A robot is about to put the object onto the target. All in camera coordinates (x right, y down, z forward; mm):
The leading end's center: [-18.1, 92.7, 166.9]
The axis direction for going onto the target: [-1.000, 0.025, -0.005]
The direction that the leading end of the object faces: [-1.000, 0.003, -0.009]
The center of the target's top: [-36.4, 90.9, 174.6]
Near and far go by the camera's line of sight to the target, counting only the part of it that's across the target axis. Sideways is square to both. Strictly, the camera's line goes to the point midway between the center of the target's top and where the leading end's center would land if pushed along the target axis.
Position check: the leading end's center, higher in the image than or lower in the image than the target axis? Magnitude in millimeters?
5.6 mm lower
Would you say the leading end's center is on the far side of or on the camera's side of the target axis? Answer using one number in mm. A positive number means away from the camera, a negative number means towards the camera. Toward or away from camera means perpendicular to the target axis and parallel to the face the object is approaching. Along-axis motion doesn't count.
-5.8
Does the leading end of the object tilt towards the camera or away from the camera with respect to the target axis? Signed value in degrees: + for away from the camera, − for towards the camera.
-1
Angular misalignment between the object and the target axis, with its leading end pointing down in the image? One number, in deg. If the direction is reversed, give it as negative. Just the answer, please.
-1
